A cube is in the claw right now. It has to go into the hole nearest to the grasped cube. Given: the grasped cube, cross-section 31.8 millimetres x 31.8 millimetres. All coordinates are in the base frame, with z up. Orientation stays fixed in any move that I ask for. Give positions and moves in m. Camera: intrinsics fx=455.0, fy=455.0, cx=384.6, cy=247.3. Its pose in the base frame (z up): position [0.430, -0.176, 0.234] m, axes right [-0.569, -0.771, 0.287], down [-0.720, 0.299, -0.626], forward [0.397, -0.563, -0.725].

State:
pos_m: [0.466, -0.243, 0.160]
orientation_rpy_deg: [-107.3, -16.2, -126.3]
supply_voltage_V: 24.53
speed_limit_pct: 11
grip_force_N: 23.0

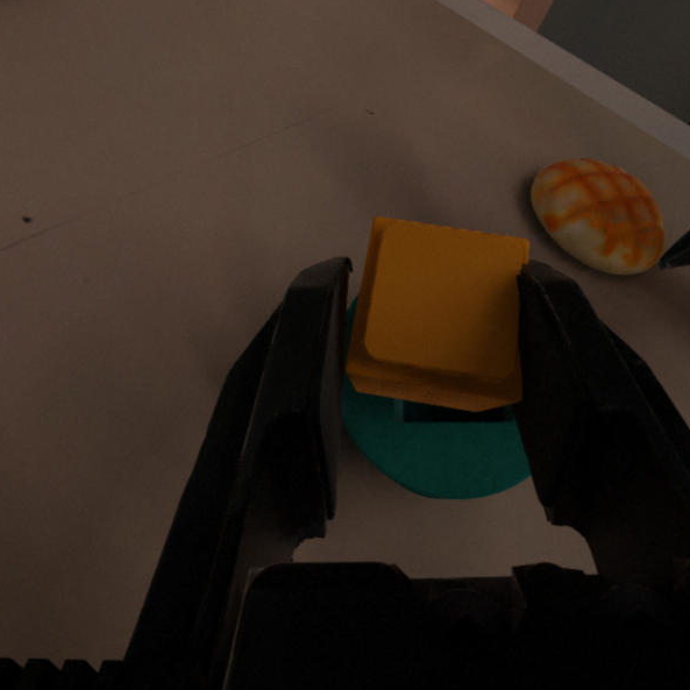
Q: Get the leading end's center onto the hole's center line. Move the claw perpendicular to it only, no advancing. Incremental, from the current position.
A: [-0.006, -0.003, 0.002]
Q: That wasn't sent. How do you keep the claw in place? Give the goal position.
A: [0.466, -0.243, 0.160]
